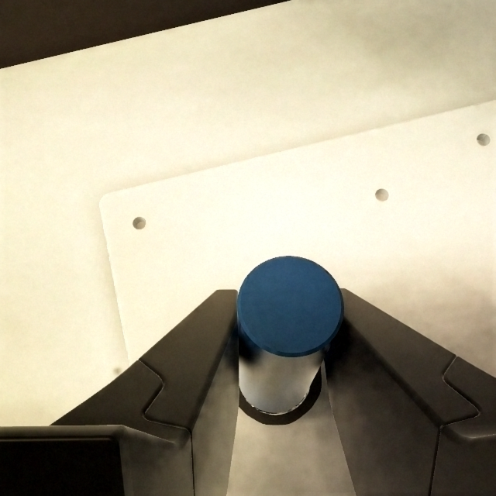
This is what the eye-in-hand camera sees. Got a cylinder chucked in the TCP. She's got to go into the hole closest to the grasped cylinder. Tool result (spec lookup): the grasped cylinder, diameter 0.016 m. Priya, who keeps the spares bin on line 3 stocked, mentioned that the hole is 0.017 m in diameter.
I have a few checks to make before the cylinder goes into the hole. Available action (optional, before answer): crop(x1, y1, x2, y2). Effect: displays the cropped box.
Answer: crop(220, 280, 380, 440)
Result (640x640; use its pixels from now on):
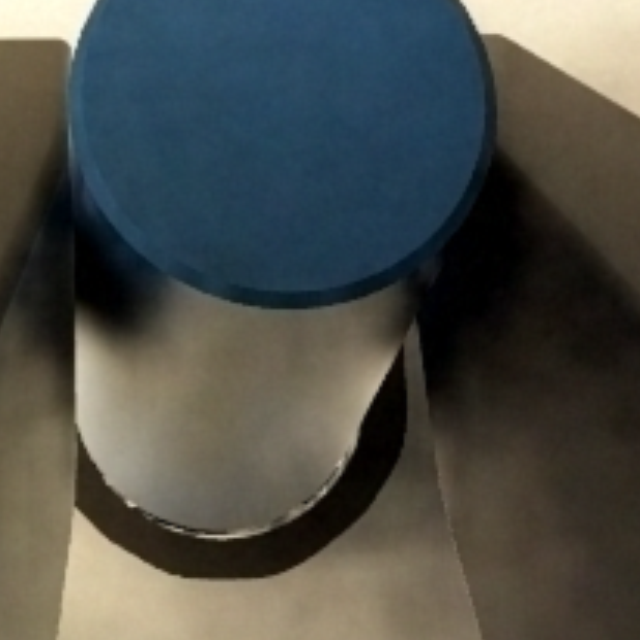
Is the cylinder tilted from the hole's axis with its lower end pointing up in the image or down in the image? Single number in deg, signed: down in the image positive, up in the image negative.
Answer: 11
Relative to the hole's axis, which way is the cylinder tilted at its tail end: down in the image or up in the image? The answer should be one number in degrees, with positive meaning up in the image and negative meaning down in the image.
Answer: 11
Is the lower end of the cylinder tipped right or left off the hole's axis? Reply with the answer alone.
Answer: Left
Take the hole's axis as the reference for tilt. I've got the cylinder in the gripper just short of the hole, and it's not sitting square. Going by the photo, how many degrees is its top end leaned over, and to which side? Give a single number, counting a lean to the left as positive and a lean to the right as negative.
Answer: -3°
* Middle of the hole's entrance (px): [219, 388]
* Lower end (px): [215, 385]
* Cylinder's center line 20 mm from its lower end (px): [236, 294]
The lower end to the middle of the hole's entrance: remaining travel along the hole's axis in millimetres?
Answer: Unclear from nearly end-on: probably 0 to 11 mm. A side view would help.
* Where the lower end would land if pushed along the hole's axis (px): [214, 389]
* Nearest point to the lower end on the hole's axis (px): [220, 384]
